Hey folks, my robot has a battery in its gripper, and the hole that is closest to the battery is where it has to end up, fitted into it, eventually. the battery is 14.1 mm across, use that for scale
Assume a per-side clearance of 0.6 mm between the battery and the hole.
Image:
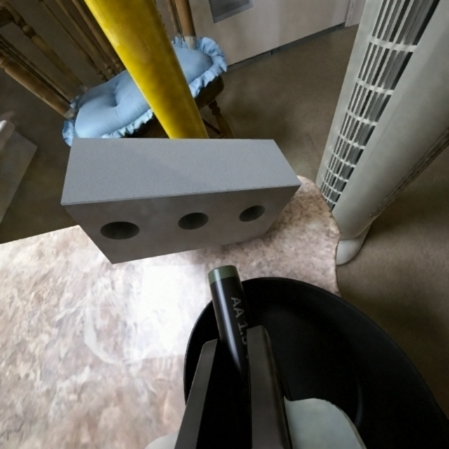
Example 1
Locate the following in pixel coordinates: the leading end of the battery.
(221, 268)
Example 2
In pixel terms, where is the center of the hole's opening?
(193, 221)
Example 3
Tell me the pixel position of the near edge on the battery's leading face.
(220, 263)
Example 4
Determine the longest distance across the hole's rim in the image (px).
31
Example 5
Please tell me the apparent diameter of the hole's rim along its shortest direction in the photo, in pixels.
16
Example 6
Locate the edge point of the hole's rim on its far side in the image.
(195, 228)
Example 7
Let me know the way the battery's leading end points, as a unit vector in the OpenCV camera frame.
[-0.25, -0.83, 0.50]
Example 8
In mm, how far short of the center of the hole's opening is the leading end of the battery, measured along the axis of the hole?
24.8 mm
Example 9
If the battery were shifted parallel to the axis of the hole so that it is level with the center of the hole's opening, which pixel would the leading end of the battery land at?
(208, 224)
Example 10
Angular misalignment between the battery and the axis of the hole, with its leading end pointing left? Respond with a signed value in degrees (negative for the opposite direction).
-1
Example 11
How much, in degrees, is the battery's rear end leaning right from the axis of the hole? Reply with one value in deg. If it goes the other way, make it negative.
-1
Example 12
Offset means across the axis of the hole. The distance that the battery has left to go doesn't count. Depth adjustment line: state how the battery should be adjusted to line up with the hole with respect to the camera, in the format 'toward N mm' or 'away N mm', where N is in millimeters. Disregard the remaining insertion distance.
toward 6.6 mm
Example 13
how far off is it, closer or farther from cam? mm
farther, 6.6 mm
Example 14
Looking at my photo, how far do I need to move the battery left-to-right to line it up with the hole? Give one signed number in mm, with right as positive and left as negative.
-7.2 mm
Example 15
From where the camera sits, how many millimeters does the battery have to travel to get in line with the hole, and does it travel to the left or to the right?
7.2 mm, to the left
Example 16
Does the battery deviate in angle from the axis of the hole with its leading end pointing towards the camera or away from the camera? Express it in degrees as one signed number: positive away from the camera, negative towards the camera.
2
